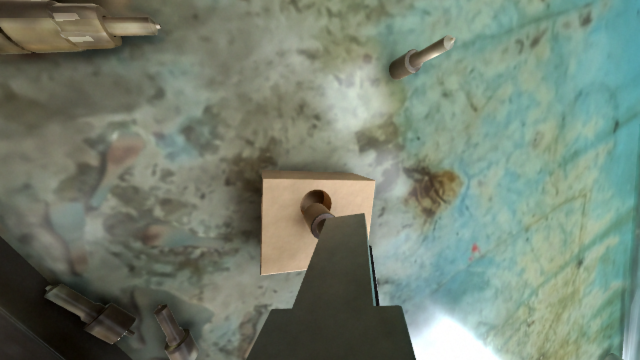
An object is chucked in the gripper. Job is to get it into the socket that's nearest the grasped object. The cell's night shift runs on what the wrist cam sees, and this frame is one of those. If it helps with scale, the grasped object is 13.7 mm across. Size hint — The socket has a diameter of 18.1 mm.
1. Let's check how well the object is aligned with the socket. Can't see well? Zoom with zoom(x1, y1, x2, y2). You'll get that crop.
zoom(270, 160, 370, 260)
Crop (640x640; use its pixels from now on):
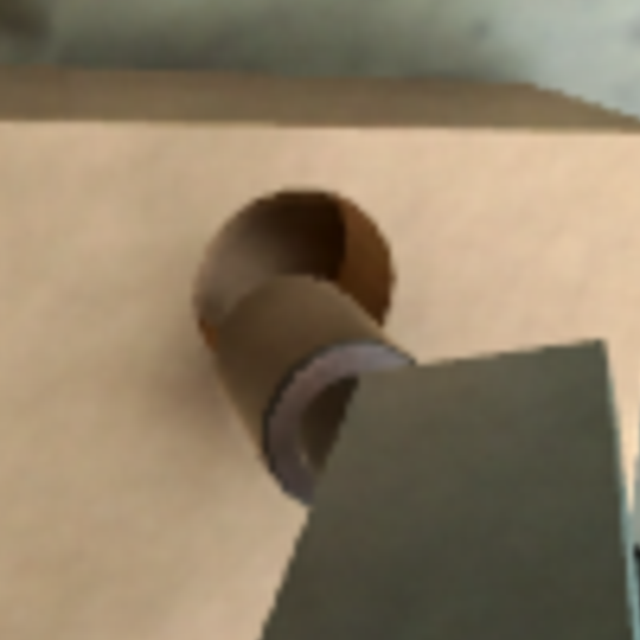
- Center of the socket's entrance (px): (296, 290)
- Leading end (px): (289, 350)
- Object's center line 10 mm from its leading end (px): (323, 392)
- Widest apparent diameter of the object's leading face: 159 px
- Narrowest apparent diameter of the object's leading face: 142 px
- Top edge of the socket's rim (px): (296, 188)
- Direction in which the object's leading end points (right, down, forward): [-0.29, -0.17, 0.94]
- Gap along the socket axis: 0.3 mm
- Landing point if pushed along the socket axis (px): (288, 349)
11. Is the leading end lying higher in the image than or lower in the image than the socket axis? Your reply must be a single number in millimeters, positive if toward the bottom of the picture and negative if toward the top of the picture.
5.4
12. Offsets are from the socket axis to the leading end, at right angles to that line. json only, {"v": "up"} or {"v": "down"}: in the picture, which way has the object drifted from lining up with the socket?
{"v": "down"}
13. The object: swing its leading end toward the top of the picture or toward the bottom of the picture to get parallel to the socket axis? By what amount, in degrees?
0°
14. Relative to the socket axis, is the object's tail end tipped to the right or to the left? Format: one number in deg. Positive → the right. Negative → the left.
1
